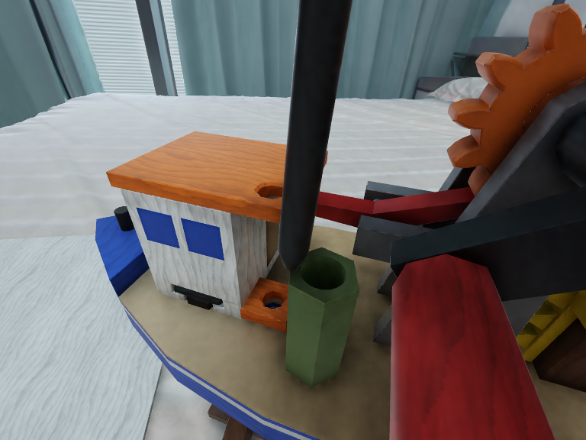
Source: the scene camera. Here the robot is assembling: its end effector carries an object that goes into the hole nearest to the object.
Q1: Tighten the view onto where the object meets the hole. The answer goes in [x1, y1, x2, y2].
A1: [170, 130, 360, 320]
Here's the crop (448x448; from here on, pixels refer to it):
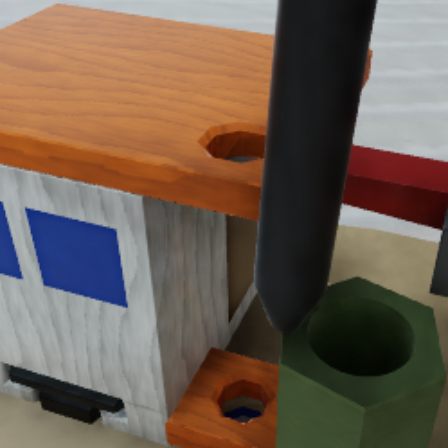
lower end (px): (285, 321)
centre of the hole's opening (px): (360, 334)
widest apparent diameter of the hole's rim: 109 px
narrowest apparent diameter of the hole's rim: 78 px
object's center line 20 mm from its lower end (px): (302, 190)
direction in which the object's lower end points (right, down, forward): [-0.10, 0.82, 0.57]
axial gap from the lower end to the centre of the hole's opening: 1.7 mm
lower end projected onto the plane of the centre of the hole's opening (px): (284, 331)
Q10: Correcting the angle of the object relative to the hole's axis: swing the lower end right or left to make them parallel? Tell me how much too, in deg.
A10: 3.5° right
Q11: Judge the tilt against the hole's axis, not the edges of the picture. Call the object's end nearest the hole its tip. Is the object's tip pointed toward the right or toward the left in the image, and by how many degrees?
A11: Toward the left, 3.5°
